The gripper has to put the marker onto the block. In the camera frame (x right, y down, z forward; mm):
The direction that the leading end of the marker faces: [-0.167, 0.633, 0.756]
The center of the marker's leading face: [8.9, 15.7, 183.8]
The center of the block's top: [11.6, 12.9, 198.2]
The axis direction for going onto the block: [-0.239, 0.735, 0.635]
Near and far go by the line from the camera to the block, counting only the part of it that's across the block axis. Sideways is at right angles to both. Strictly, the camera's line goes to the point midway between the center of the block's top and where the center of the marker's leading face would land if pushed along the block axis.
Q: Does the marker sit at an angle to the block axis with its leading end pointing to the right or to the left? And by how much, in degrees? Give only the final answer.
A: 1 degree right
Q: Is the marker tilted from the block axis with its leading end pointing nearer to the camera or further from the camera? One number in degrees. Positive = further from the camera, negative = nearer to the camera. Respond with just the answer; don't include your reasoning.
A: 10
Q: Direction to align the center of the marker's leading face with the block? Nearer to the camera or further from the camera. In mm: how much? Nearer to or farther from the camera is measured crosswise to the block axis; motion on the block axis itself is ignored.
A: 13 mm further
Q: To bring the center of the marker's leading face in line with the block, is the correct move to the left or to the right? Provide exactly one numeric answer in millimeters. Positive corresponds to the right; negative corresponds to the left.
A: 0
